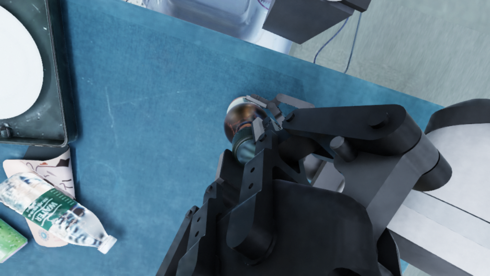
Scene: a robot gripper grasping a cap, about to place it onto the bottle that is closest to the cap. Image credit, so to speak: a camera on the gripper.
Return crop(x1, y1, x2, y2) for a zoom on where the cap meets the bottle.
crop(200, 90, 300, 190)
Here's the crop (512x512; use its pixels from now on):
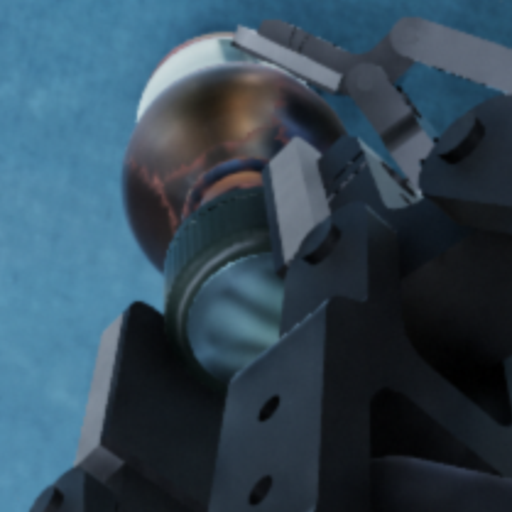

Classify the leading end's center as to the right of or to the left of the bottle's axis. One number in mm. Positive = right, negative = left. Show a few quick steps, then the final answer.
Leading end at (257, 268), bottle at (251, 237)
Gap along the axis ≈ 79.9 mm
Pushed straight on, it lands at (233, 168)
Its miss has a component of 17.9 px left
Scale that way ≈ 4.4 px/mm
Offset = 17.9 / 4.4 = 4.1 mm
Final answer: -4.1

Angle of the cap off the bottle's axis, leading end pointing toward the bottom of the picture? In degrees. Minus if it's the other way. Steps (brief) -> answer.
Leading end at (257, 268)
10 mm back along its center line: (264, 303)
If it were straight, that would be at (261, 288)
The difference has a component of 15.7 px toward the bottom of the picture
At about 6.56 px/mm, that's 15.7 / 6.56 = 2.4 mm
Its back end leans asin(2.4 / 10) = 14° that way, so its leading end points toward the top of the picture
Final answer: -14

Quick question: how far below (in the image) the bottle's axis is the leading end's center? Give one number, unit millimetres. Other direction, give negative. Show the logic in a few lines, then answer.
Leading end at (257, 268), bottle at (251, 237)
Gap along the axis ≈ 79.9 mm
Pushed straight on, it lands at (233, 168)
Its miss has a component of 69.0 px toward the top of the picture
Scale that way ≈ 4.3 px/mm
Offset = 69.0 / 4.3 = 16.0 mm
Final answer: -16.0

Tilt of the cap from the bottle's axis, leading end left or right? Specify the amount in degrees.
left, 3 degrees

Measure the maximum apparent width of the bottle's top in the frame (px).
110 px

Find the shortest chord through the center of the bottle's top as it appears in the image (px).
105 px

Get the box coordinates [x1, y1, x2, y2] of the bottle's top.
[196, 184, 306, 290]

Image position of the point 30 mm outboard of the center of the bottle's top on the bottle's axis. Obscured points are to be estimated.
(260, 275)

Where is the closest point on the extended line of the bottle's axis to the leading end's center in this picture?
(282, 366)
